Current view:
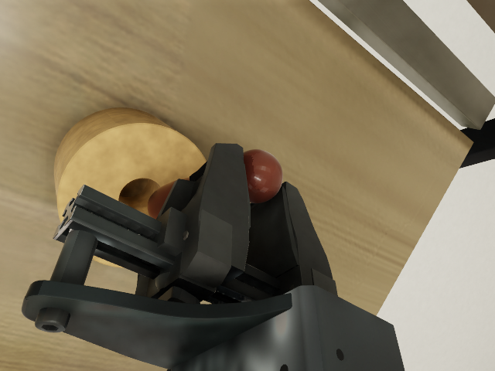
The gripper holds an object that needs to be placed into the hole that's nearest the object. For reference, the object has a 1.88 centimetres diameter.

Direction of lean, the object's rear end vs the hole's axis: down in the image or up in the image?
Up
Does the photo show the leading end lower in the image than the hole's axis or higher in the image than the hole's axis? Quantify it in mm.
Lower, 3.1 mm
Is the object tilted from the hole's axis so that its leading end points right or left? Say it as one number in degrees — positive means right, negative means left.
-18
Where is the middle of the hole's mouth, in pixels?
[141, 199]
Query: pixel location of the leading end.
[163, 208]
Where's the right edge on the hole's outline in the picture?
[163, 196]
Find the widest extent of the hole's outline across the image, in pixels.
46 px
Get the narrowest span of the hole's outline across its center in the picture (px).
41 px
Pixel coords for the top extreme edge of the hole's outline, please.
[139, 178]
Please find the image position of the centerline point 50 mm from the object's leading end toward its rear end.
[231, 184]
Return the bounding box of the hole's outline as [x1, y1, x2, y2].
[118, 178, 164, 220]
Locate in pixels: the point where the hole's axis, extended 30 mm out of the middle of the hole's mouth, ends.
[158, 225]
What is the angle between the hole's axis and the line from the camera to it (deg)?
23°
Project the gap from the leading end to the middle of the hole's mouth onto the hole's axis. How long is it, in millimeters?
6.4 mm
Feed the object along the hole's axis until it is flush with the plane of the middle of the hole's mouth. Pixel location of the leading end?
[160, 203]
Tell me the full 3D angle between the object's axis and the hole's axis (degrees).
33°
